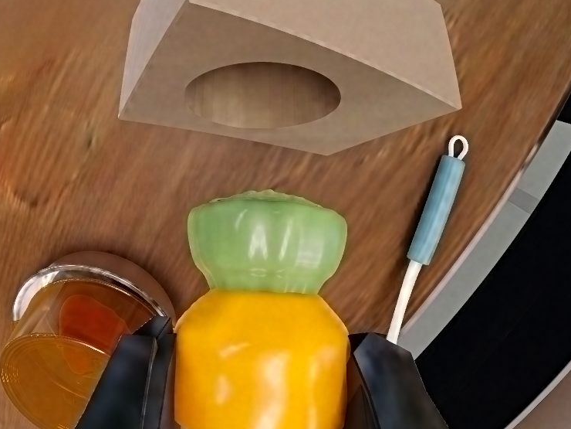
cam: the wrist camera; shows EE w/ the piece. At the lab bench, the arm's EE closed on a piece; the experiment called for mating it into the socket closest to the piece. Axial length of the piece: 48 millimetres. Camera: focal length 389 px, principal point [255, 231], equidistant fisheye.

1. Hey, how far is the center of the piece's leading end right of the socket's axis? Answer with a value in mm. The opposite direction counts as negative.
+2

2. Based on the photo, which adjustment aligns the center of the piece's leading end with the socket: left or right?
left

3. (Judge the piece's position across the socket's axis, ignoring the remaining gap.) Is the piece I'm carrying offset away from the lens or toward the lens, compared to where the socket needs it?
It's offset toward the lens.

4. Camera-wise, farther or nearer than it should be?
Nearer

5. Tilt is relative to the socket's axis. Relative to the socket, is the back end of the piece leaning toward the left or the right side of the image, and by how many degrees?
Toward the left side, 4 degrees

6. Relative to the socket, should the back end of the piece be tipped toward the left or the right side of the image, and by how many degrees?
Toward the right side, 4 degrees

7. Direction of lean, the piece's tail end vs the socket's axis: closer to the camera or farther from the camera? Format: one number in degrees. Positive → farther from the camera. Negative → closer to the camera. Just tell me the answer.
-1
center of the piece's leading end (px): [272, 195]
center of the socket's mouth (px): [261, 101]
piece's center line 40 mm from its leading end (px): [258, 385]
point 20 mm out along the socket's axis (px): [261, 181]
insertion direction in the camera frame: [0.01, -1.00, 0.10]
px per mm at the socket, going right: 4.1
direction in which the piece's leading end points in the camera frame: [0.07, -0.99, 0.11]
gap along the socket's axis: 25 mm
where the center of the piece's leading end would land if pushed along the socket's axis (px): [272, 88]
